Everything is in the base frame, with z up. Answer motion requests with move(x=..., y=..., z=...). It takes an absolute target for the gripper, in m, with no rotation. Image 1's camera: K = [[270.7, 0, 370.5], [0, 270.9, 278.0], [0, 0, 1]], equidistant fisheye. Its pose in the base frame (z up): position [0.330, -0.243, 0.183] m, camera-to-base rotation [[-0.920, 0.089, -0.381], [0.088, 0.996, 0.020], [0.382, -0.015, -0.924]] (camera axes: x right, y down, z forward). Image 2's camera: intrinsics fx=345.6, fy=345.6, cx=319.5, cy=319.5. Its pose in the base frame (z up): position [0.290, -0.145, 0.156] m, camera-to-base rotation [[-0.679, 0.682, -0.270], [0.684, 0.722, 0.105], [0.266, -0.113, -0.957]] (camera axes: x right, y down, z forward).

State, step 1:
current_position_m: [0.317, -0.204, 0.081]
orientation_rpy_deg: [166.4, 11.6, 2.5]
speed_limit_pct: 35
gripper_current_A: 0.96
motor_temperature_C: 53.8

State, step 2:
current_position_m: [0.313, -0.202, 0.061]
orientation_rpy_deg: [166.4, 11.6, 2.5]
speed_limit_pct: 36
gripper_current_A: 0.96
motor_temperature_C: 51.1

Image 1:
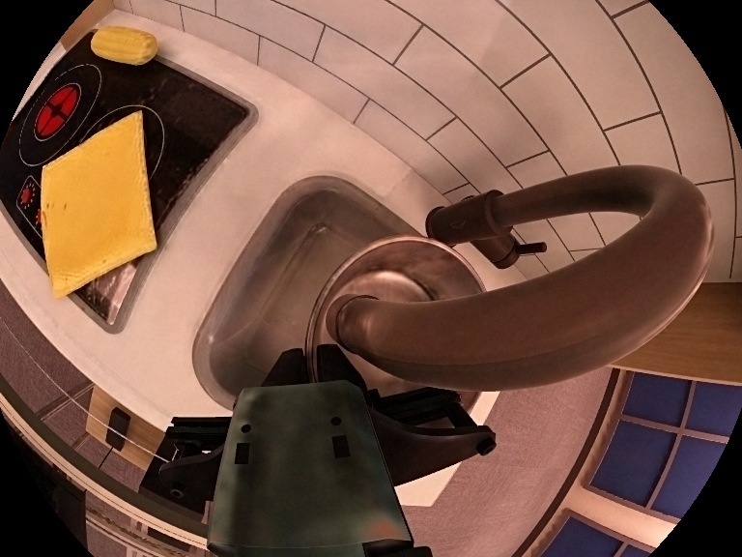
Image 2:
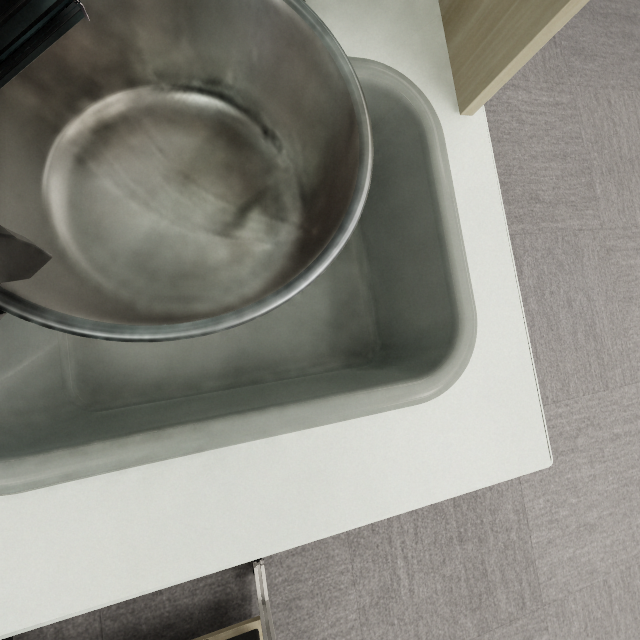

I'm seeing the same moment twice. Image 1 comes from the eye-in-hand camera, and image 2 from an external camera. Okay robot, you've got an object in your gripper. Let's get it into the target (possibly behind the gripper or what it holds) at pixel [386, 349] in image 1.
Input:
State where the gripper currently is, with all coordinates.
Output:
[0.313, -0.202, 0.061]
